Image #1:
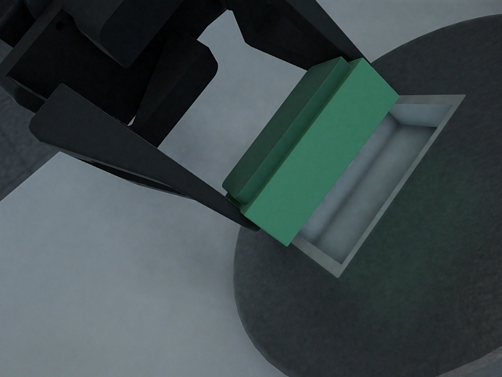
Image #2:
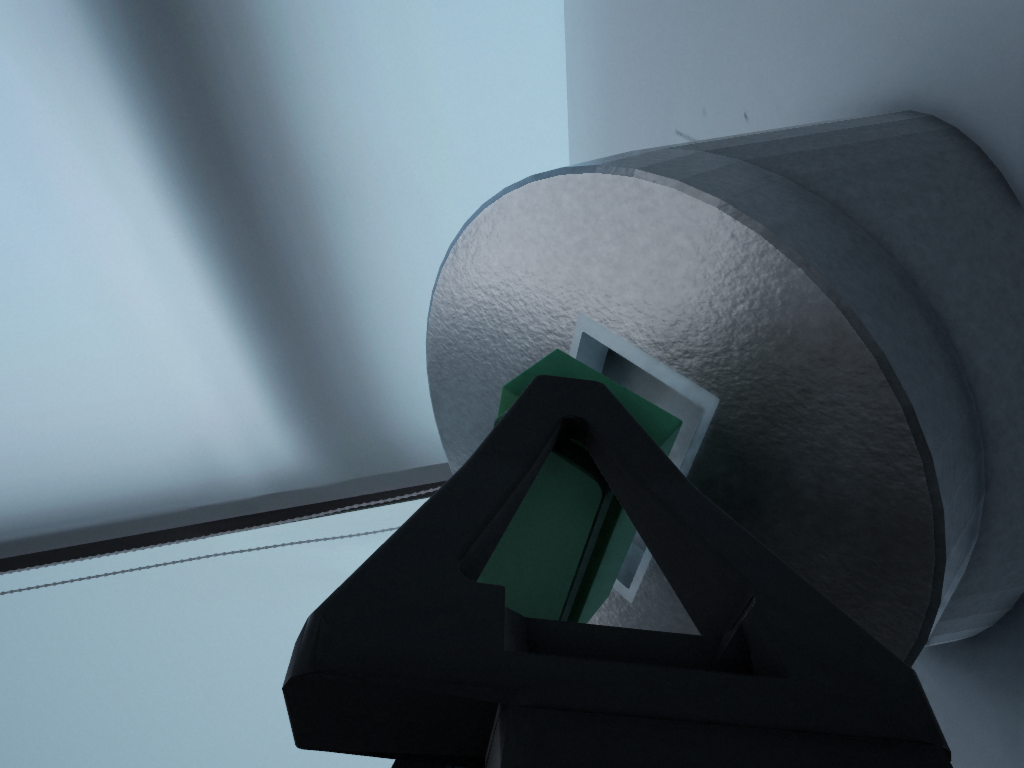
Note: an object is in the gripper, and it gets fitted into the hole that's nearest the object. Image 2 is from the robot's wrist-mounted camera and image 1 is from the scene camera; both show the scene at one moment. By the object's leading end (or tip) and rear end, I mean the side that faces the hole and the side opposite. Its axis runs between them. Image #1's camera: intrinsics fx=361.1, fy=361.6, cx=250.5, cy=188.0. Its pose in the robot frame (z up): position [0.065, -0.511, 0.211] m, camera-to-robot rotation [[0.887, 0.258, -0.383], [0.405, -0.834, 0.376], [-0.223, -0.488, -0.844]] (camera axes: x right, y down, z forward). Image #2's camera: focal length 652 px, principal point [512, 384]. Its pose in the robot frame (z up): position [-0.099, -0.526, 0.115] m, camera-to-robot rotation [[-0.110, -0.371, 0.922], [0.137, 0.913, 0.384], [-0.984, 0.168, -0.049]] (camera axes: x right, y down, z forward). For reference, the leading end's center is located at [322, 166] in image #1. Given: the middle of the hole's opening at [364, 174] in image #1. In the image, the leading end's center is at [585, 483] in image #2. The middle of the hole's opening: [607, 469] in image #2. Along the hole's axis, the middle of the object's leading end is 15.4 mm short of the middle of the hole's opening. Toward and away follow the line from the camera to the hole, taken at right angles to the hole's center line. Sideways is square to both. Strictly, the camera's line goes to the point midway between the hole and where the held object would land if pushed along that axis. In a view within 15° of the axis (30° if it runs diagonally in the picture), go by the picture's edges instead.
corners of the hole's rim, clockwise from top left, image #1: [381, 103], [453, 104], [341, 264], [291, 230]
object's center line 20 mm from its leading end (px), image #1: [284, 132]
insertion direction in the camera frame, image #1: [0.72, 0.54, 0.43]
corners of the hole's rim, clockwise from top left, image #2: [582, 330], [704, 408], [628, 589], [538, 511]
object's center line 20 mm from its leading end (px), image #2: [535, 531]
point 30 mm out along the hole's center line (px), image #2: [528, 524]
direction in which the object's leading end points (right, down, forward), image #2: [0.62, -0.43, 0.66]
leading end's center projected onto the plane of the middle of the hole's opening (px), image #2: [623, 455]
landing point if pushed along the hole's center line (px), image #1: [347, 188]
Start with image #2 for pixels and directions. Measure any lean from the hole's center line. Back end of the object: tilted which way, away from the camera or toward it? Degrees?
Toward the camera, 2°
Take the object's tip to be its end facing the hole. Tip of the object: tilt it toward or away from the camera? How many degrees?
Toward, 2°
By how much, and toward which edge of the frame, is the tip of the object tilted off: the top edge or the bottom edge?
7° toward the top edge
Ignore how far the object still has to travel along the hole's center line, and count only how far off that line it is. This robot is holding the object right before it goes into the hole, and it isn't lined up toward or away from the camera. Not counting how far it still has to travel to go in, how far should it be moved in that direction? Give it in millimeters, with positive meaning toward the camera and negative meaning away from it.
-8.3 mm
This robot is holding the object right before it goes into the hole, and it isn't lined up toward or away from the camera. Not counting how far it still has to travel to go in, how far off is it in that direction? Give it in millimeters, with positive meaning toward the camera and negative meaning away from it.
+8.3 mm
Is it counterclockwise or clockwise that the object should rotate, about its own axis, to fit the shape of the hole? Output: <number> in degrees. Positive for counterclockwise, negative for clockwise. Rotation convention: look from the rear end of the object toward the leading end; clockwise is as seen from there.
1
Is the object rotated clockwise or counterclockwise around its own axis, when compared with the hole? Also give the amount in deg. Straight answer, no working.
clockwise, 1 degree
